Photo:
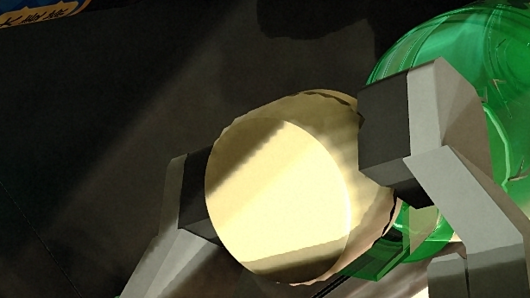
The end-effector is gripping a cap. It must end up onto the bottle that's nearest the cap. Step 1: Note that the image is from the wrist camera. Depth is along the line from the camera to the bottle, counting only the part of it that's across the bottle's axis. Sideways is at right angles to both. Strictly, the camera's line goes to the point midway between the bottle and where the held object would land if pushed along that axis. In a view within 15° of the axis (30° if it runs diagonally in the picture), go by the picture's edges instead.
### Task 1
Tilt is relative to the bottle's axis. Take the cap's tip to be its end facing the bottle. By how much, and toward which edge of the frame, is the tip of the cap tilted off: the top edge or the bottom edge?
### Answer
2° toward the bottom edge

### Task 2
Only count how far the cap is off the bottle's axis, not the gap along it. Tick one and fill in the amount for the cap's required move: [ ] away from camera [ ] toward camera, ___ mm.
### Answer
Away from camera, 9 mm

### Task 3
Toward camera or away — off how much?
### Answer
9 mm toward the camera.

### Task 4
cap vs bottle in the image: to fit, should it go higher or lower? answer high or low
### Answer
low

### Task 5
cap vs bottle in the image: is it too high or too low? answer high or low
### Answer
high
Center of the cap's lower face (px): (327, 171)
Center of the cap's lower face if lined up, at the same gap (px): (330, 240)
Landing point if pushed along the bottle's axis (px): (350, 156)
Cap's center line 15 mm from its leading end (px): (283, 195)
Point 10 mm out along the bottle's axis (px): (329, 240)
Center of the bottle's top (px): (352, 221)
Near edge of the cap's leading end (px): (386, 125)
